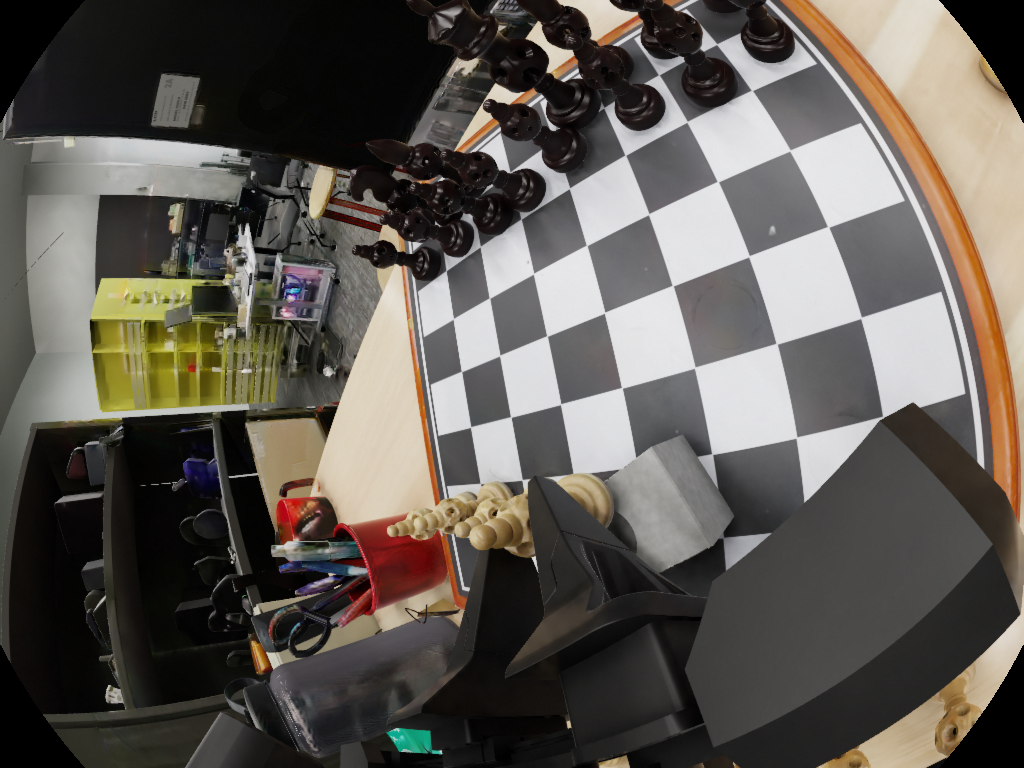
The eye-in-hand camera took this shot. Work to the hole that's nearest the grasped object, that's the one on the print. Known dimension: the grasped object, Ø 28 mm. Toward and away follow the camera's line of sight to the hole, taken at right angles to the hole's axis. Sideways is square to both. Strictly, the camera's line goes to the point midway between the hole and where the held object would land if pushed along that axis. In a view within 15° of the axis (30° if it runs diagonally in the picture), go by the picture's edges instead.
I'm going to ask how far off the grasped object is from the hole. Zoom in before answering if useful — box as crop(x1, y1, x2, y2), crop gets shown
crop(400, 350, 730, 680)
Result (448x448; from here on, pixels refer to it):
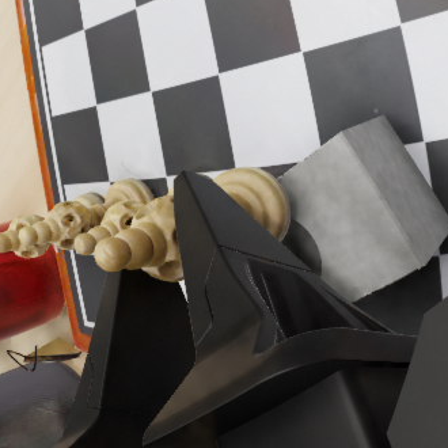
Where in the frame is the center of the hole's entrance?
[278, 260]
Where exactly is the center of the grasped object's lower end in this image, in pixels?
[252, 209]
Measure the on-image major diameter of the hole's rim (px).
95 px
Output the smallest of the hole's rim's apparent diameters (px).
78 px
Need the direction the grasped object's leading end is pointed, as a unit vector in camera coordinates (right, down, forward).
[0.62, 0.08, 0.78]
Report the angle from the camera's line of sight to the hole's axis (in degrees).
37°
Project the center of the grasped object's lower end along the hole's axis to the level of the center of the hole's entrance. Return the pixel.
[258, 206]
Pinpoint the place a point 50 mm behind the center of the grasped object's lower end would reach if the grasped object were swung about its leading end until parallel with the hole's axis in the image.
[136, 259]
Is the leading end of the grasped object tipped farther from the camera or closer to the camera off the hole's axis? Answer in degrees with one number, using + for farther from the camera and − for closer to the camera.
8
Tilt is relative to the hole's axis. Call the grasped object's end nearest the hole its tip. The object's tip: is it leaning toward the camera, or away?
away
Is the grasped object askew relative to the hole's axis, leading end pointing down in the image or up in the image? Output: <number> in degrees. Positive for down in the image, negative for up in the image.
1
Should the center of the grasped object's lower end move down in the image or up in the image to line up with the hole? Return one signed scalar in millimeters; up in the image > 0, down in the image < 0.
-18.2
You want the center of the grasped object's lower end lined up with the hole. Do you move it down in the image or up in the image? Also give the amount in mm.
Down, 18.2 mm
